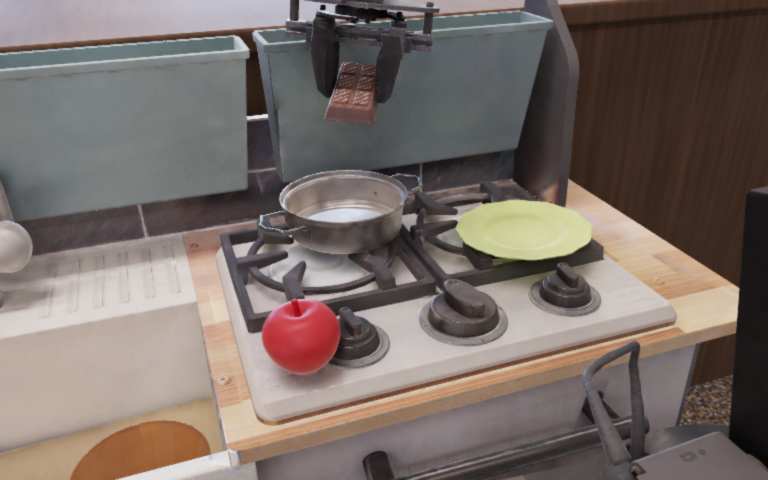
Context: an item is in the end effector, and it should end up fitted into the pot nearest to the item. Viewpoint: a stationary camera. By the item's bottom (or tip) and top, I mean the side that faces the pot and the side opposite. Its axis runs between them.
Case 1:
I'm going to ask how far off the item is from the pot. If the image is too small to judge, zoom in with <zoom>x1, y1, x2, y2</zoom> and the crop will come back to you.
<zoom>210, 10, 500, 300</zoom>
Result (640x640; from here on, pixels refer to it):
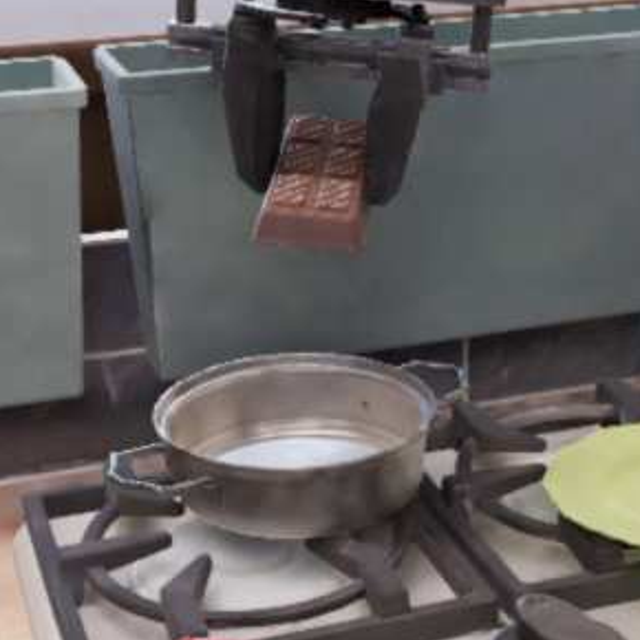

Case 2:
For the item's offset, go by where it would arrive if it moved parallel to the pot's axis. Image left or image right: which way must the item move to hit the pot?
Image left

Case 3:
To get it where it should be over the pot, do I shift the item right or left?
left

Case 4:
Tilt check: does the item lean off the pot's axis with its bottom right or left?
Left

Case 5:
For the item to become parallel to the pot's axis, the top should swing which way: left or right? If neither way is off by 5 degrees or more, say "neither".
neither

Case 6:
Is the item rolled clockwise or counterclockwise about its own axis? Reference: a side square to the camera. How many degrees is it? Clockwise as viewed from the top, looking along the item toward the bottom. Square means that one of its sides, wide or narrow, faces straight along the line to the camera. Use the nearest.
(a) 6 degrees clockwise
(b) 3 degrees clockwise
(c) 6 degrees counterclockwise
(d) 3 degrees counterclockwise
a

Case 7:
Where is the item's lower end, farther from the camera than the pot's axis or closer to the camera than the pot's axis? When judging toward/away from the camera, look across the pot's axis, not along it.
Closer

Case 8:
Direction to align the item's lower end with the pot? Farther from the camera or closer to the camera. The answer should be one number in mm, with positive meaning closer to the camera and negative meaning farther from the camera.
-11.9

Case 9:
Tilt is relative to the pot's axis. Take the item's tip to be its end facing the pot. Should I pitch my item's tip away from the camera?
No.

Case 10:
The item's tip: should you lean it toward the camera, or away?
toward
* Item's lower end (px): (321, 194)
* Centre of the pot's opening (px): (295, 406)
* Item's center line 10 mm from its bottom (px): (322, 166)
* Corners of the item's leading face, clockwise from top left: (284, 139), (383, 149), (361, 256), (251, 244)
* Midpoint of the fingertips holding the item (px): (320, 191)
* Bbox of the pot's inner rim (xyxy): [157, 354, 432, 468]
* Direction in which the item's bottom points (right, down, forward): [-0.06, 0.75, 0.65]
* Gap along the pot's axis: 78.4 mm
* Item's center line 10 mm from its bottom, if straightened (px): (320, 163)
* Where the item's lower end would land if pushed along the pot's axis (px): (328, 420)
